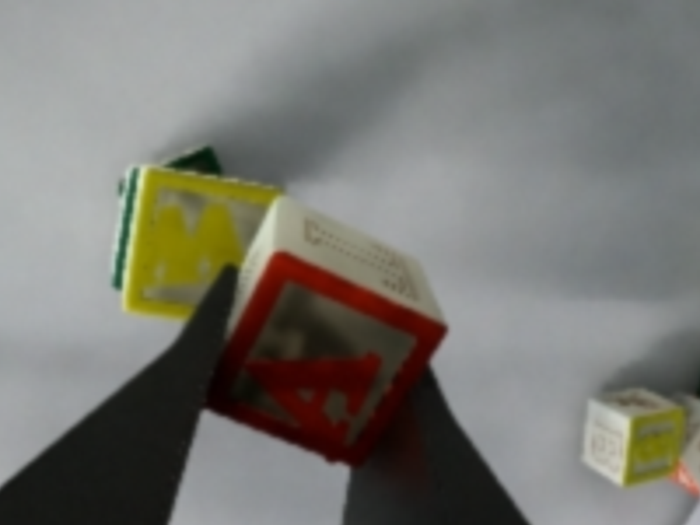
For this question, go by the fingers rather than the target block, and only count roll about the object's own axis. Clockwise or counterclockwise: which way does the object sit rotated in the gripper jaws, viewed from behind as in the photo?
Clockwise

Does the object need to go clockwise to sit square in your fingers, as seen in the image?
No

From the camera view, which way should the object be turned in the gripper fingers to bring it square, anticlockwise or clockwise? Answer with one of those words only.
anticlockwise

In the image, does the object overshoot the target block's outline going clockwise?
Yes.

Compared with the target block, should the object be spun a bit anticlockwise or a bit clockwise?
anticlockwise

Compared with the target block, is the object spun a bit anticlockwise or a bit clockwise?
clockwise

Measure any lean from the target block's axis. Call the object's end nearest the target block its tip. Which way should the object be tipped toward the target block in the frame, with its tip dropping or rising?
dropping

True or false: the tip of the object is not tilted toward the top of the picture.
False

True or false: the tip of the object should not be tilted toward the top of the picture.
True

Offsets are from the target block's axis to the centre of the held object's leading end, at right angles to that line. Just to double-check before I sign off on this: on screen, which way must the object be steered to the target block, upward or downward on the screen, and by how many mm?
Upward, 7.0 mm

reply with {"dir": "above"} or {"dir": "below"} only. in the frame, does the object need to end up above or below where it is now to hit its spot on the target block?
{"dir": "above"}

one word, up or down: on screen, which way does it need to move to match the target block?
up

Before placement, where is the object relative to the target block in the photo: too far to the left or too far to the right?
It's too far to the right.

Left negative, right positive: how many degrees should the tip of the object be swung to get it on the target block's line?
-13°

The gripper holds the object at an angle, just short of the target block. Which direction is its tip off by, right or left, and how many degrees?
Right, 13 degrees
